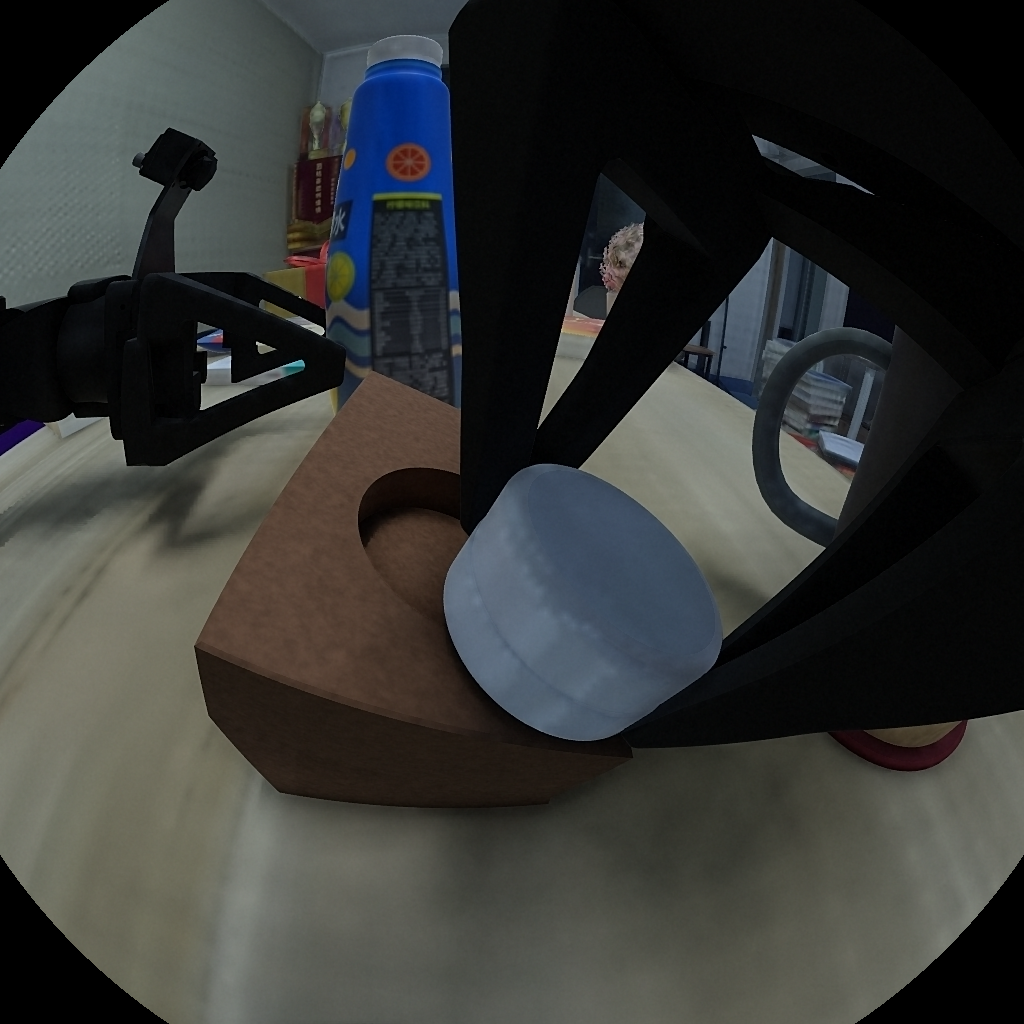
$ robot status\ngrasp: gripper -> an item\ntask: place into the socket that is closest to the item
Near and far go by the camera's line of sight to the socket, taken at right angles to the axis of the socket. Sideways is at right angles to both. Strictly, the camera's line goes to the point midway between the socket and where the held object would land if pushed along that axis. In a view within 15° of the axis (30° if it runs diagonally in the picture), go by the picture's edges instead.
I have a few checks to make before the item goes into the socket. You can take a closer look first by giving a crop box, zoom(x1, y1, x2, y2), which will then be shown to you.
zoom(190, 370, 790, 970)
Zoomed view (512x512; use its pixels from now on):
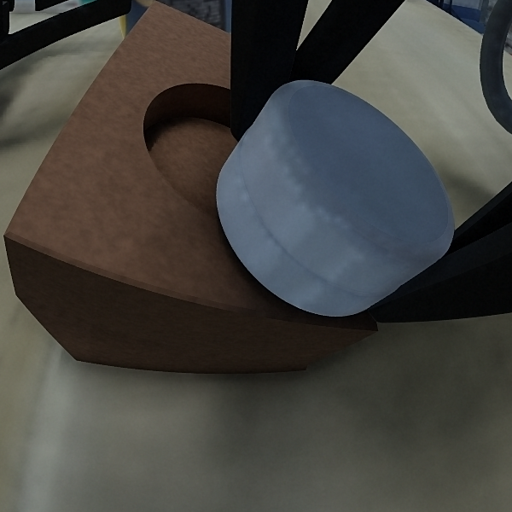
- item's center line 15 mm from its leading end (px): (358,174)
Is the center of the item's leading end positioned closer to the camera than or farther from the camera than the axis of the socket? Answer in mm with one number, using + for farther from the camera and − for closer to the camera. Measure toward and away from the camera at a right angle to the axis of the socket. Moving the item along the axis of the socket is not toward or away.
-7.8
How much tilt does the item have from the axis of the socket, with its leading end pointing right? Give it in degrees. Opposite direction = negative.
-1
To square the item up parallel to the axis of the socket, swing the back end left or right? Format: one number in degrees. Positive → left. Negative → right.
1
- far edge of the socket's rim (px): (274,113)
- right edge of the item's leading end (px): (386,278)
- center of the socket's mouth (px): (237,146)
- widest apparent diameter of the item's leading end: 204 px
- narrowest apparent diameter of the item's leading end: 135 px
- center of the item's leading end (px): (311,221)
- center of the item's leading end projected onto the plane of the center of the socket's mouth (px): (304,228)
